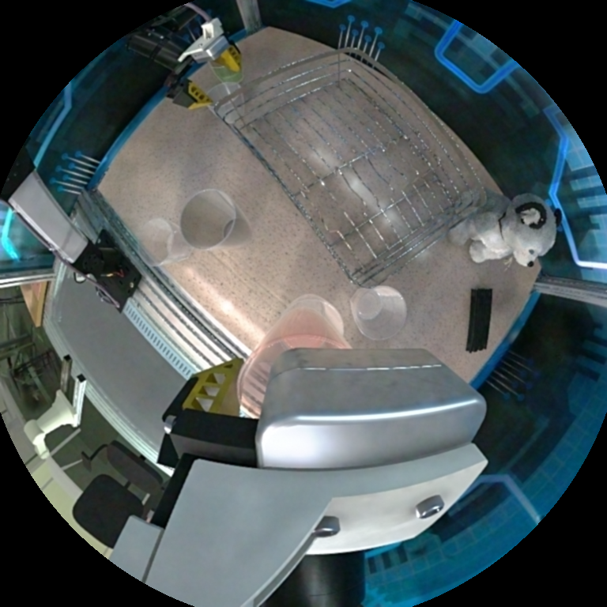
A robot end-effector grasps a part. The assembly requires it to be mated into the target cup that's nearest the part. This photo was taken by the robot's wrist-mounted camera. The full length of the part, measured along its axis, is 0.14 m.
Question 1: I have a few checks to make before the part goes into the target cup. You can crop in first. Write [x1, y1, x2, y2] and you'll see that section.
[210, 270, 370, 430]
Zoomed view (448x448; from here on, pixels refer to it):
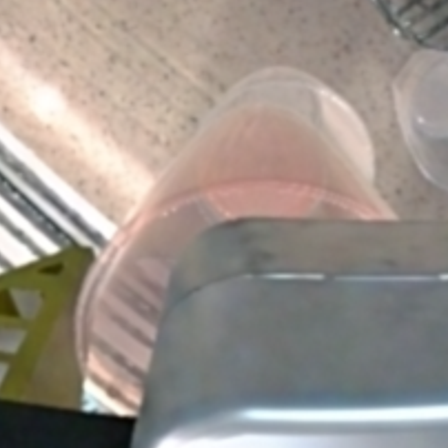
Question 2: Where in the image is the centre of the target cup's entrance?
(282,171)
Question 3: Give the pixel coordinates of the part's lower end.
(261,169)
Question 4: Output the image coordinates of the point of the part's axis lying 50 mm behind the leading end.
(261,211)
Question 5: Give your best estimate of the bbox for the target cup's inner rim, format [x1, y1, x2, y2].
[194, 84, 370, 252]
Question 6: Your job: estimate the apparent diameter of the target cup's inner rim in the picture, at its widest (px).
176 px
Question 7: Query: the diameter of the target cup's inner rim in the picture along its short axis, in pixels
168 px
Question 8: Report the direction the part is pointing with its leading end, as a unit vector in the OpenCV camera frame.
[0.00, -0.18, 0.98]
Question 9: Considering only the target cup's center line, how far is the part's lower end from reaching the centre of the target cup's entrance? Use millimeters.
Can't tell exactly from this far: roughly 0 to 27 mm. A closer look would help.
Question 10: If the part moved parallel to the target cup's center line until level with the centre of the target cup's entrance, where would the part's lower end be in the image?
(261,163)
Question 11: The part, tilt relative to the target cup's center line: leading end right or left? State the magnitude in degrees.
Left, 1°
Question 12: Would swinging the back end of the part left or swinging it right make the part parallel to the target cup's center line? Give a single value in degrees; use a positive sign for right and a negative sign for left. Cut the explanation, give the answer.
-1
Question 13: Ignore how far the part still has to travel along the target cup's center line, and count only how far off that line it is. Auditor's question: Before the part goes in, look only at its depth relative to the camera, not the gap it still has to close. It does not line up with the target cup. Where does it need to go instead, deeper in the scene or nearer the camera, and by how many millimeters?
Deeper in the scene, 3.7 mm
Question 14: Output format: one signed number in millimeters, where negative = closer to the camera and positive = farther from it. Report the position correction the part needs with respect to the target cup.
3.7
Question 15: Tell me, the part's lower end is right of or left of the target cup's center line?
Left
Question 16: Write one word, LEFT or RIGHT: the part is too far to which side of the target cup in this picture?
LEFT
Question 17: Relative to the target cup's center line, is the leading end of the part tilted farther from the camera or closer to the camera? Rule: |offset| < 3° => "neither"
neither
